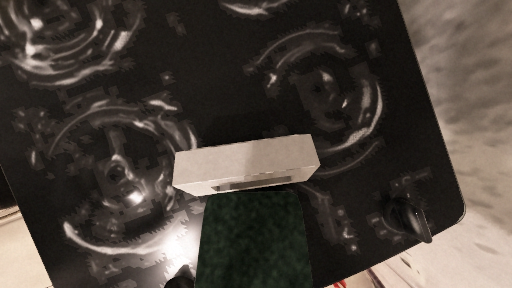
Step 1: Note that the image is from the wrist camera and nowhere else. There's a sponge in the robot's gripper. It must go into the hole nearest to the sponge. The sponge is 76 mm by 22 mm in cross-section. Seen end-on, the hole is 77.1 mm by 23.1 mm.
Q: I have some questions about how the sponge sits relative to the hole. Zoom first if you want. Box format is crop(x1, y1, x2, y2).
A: crop(150, 108, 330, 288)
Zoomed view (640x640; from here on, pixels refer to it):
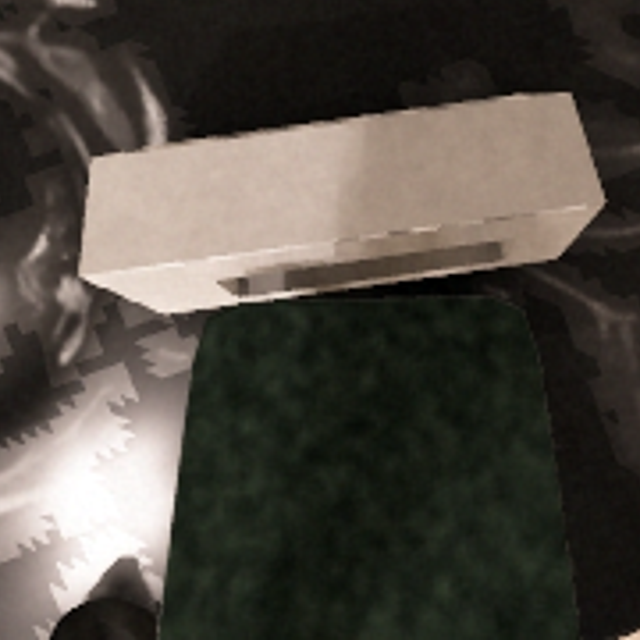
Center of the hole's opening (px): (368, 270)
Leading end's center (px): (366, 304)
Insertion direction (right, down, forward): [-0.13, -0.88, 0.46]
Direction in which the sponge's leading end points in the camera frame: [-0.02, -0.88, 0.48]

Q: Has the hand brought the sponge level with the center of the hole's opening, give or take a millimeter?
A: No
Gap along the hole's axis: 11.0 mm
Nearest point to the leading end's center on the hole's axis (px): (373, 312)
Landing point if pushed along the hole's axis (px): (360, 260)

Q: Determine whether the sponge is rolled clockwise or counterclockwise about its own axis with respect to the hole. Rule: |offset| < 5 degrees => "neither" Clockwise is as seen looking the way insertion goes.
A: neither

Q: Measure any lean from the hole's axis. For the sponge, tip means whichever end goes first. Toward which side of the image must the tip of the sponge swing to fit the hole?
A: Left

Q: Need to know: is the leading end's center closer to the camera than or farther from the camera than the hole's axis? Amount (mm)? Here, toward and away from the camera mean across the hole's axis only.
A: Can't tell exactly from this view: probably between 21.0 mm closer and 4.0 mm closer. I'd look again from closer, or from another side.
